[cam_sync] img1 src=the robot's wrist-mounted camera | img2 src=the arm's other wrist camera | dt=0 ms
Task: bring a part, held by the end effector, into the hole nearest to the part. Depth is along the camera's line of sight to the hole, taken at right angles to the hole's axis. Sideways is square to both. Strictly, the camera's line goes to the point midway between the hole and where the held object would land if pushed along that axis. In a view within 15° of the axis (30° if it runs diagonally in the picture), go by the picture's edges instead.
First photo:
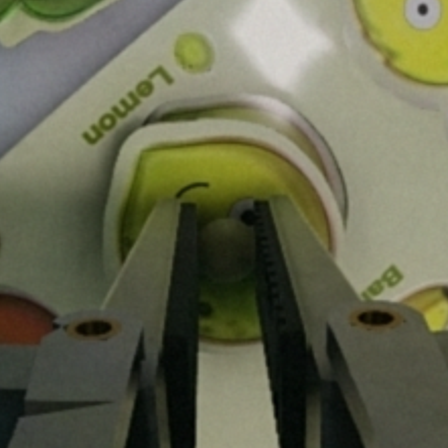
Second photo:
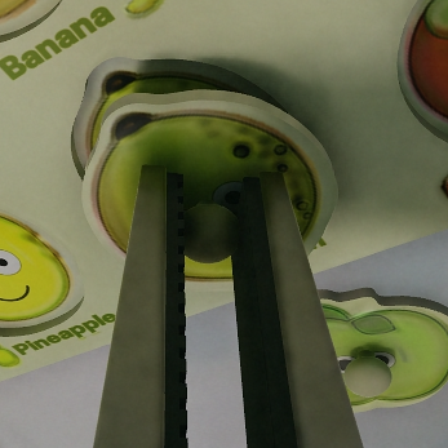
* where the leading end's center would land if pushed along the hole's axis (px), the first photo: [216, 224]
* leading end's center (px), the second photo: [207, 196]
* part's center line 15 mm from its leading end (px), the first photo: [225, 260]
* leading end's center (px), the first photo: [224, 238]

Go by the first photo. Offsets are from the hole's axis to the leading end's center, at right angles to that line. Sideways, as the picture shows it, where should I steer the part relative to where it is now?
Further right

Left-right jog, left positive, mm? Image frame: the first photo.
-5.6 mm

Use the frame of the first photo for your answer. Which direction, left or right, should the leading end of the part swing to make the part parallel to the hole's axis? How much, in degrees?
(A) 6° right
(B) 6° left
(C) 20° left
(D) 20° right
B

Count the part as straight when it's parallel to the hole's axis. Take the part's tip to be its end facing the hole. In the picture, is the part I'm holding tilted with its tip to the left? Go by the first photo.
No
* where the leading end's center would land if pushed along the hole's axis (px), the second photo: [212, 156]
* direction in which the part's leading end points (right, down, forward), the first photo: [-0.08, -0.11, 0.99]
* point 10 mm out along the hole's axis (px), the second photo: [183, 194]
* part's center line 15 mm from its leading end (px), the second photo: [210, 250]
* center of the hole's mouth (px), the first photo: [238, 211]
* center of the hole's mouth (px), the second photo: [188, 163]
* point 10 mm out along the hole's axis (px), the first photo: [245, 221]

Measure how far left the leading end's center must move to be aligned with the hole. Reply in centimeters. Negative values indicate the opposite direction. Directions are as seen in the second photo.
+0.49
